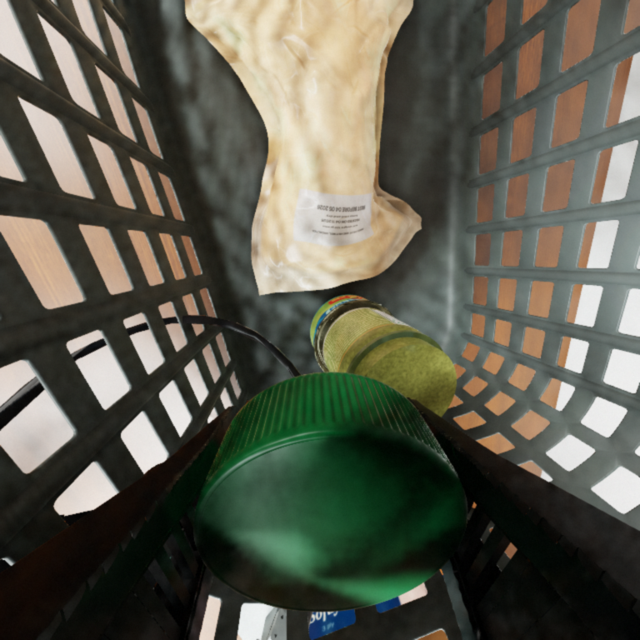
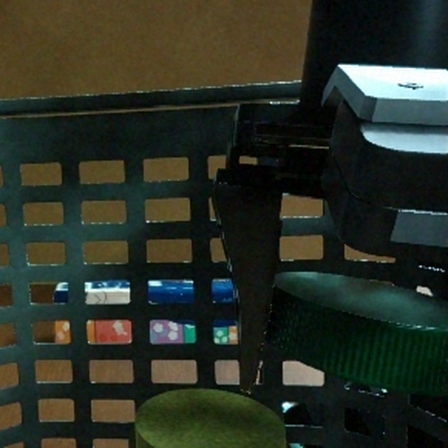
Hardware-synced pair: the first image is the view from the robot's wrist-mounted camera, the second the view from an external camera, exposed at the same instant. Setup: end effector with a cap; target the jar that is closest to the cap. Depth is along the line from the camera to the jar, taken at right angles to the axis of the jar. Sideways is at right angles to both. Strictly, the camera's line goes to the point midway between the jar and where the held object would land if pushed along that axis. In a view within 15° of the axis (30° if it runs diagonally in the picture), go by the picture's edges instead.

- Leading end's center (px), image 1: (327, 460)
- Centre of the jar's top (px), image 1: (408, 395)
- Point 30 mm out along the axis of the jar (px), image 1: (450, 441)
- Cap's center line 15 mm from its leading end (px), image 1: (331, 514)
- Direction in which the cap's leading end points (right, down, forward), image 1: [-0.04, -0.31, 0.95]
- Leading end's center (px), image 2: (357, 350)
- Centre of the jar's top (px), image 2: (207, 420)
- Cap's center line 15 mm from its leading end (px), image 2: (364, 310)
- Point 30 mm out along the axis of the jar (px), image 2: (205, 349)
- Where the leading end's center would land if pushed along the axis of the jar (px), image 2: (356, 447)
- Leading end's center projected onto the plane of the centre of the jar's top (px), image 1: (311, 393)

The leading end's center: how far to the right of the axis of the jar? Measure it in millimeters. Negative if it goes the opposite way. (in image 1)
-41.5

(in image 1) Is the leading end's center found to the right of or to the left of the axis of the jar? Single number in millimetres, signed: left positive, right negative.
+41.5

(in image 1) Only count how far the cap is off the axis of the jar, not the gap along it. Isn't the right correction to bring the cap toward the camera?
No

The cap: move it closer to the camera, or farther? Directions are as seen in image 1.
Farther

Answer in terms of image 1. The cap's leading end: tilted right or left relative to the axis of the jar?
Right

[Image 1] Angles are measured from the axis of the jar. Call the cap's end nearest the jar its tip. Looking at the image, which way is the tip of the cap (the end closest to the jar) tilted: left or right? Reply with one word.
right

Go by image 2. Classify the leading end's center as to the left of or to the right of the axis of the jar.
Right
